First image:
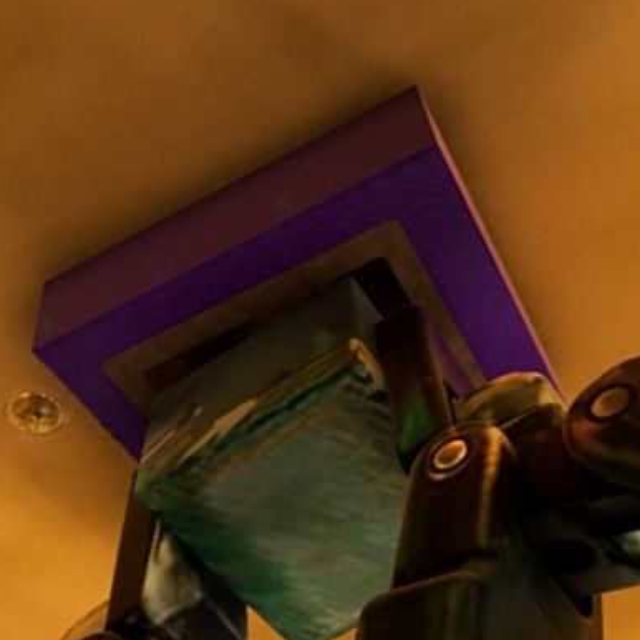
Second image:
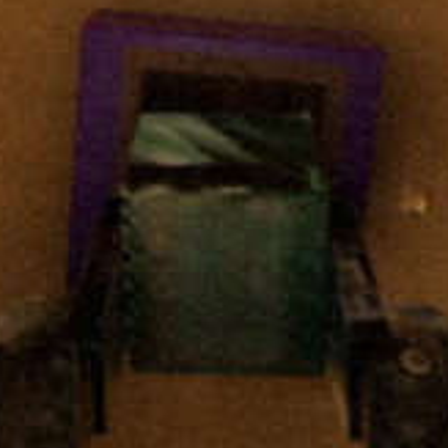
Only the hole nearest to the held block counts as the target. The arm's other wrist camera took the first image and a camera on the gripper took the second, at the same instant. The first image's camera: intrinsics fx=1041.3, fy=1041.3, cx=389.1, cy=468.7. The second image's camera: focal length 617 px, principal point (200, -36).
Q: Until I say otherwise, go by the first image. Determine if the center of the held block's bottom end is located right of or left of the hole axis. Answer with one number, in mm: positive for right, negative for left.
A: -1.2
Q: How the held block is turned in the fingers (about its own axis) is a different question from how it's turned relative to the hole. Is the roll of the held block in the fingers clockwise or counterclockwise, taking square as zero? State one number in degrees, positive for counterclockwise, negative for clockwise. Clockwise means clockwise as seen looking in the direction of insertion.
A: 1
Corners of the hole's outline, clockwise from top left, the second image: (141, 67), (329, 84), (309, 272), (127, 256)
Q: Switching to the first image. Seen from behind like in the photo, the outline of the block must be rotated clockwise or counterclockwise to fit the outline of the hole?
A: clockwise
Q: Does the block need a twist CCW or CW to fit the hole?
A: It needs a 6° twist CW.
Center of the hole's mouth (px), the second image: (227, 172)
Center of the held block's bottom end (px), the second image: (227, 192)
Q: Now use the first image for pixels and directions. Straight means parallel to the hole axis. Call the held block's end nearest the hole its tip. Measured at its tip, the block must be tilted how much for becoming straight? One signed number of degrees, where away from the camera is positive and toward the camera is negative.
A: -7°
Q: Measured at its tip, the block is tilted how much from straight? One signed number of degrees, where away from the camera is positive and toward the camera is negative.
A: +7°
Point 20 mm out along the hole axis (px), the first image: (338, 493)
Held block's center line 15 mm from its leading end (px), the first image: (324, 475)
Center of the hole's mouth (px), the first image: (327, 412)
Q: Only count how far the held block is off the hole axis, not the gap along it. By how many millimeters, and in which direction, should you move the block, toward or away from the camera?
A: 2.2 mm away from the camera
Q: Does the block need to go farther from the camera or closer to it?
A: Farther from the camera, by 2.2 mm.
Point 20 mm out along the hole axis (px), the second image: (229, 215)
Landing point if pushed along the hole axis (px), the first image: (319, 402)
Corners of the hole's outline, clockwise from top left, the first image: (139, 373), (382, 252), (494, 446), (284, 539)
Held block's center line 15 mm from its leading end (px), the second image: (227, 236)
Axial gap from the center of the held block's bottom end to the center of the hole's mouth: 5.1 mm
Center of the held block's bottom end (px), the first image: (321, 422)
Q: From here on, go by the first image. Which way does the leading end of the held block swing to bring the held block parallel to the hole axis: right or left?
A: Left
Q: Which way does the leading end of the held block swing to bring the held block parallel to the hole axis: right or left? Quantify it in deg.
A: Left, 2 degrees
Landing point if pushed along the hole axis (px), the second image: (227, 182)
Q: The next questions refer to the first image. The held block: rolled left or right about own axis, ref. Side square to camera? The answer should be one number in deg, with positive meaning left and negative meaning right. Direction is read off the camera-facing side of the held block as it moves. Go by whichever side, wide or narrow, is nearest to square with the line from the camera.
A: 32
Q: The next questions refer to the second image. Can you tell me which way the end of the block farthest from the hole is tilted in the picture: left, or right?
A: Left
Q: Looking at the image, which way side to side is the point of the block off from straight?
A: Right
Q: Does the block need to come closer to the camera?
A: Yes.
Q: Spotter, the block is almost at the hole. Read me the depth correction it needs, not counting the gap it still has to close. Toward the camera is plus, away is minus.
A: +2.5 mm
